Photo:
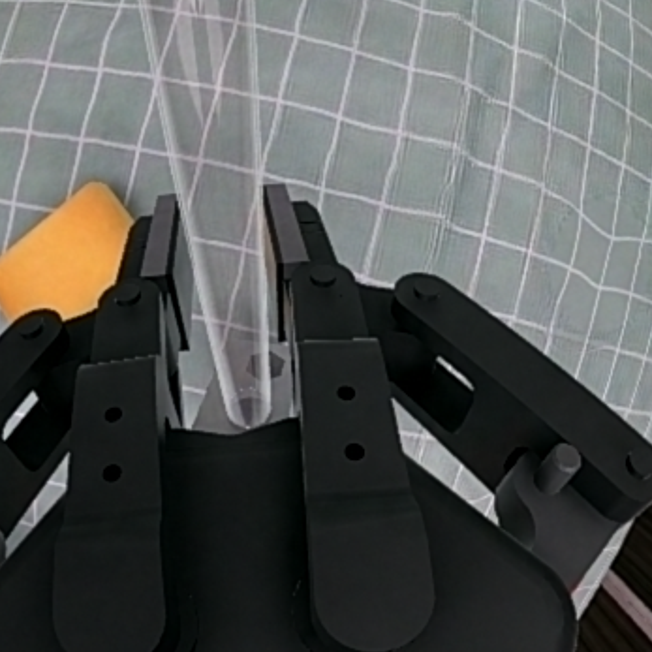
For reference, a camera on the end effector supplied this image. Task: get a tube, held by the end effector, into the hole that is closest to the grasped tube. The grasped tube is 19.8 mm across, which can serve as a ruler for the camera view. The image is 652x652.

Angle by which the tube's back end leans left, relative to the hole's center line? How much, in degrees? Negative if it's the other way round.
0
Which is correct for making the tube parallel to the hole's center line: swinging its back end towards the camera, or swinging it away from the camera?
away
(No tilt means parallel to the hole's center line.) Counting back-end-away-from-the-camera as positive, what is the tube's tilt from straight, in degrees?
-13 degrees
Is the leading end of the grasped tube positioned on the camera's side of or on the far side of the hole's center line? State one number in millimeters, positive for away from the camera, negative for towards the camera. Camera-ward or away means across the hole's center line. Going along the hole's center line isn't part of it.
-1.7
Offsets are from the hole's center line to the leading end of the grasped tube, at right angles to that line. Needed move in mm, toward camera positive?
-1.7 mm
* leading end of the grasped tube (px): (248, 407)
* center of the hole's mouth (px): (249, 415)
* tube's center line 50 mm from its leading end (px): (241, 352)
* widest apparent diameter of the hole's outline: 45 px
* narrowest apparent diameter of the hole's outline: 36 px
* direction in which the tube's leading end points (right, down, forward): [0.03, 0.54, 0.84]
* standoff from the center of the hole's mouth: 8.2 mm
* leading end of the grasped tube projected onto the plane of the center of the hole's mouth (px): (250, 418)
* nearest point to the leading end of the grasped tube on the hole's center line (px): (248, 404)
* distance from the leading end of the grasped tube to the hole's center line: 1.7 mm
